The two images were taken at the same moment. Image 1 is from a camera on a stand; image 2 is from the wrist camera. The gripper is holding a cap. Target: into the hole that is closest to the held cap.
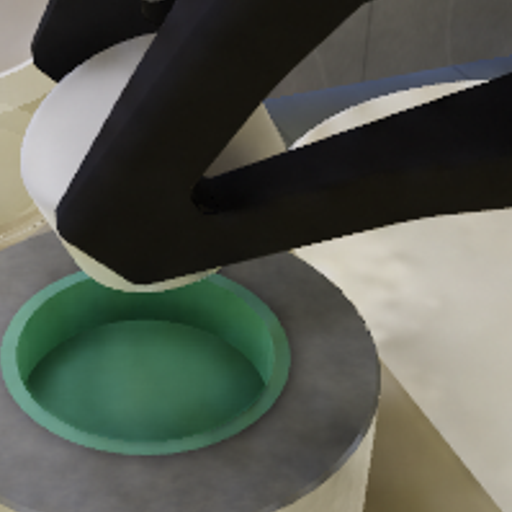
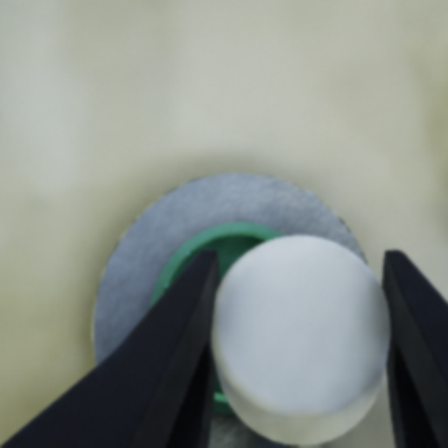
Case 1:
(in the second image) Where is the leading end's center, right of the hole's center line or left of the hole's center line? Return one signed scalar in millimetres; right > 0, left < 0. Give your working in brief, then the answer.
Leading end at (300, 349), hole at (239, 313)
Gap along the axis ≈ 16.3 mm
Pushed straight in, it lands at (287, 341)
Its miss has a component of 48.5 px right
Scale that way ≈ 4.79 px/mm
Offset = 48.5 / 4.79 = 10.1 mm
Final answer: 10.1

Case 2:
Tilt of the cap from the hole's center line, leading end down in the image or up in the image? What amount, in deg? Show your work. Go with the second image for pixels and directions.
Leading end at (300, 349)
10 mm back along its center line: (299, 326)
If it were straight, that would be at (310, 354)
The difference has a component of 27.8 px up in the image
At about 6.52 px/mm, that's 27.8 / 6.52 = 4.3 mm
Its tail end leans asin(4.3 / 10) = 25° that way, so its leading end points down in the image
Final answer: Down, 25 degrees

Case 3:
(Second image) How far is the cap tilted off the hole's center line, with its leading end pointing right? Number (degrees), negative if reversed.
9

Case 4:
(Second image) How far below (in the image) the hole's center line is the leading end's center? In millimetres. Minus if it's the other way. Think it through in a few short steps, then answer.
Leading end at (300, 349), hole at (239, 313)
Gap along the axis ≈ 16.3 mm
Pushed straight in, it lands at (287, 341)
Its miss has a component of 28.8 px down in the image
Scale that way ≈ 5.25 px/mm
Offset = 28.8 / 5.25 = 5.5 mm
Final answer: 5.5

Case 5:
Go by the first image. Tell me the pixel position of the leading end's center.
(174, 194)

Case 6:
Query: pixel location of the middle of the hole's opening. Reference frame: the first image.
(145, 347)

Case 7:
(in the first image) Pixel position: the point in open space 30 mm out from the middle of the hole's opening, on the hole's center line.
(145, 145)

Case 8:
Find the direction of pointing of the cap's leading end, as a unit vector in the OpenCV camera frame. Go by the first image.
[0.40, 0.64, 0.66]

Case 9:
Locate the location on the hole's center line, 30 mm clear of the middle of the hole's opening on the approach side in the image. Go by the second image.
(252, 320)

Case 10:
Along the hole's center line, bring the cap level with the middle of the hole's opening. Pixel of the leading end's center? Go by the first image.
(172, 294)

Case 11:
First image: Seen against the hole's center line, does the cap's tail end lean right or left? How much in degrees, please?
Left, 23 degrees
